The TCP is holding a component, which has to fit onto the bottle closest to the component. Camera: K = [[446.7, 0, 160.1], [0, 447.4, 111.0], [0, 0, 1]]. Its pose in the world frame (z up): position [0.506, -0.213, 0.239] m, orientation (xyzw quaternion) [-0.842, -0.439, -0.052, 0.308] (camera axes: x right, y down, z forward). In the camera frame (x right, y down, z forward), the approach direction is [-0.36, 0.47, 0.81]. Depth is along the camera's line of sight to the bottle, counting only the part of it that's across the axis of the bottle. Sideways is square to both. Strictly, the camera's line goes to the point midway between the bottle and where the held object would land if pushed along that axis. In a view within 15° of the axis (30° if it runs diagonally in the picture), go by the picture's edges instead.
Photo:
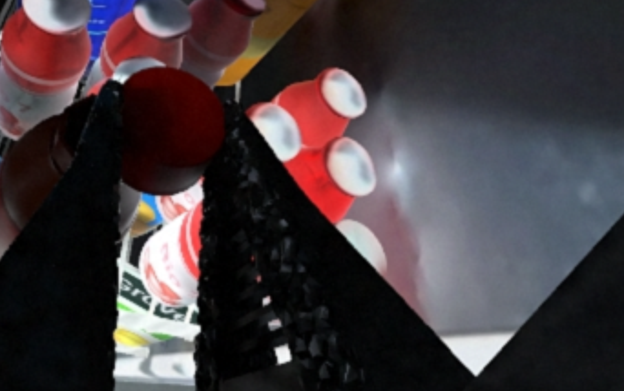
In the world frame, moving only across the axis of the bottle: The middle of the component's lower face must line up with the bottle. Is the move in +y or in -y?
-y
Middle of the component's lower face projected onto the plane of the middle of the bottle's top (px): (150, 148)

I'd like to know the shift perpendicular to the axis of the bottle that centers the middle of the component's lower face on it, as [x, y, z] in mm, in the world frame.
[-11.1, -8.7, 0.0]
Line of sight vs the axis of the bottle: 30°

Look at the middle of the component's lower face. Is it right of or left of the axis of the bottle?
Right
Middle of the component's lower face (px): (156, 142)
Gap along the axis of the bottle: 4.5 mm
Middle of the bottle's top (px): (103, 131)

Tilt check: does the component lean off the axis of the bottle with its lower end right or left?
Right

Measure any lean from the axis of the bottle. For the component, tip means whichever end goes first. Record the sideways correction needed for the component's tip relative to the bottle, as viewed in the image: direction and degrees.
Left, 5°

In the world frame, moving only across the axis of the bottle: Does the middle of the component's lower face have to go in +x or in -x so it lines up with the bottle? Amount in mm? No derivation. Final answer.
11.1 mm -x

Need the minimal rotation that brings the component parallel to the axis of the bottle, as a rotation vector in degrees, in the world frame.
[-2, 4, 0]
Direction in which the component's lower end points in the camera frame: [-0.28, 0.51, 0.81]
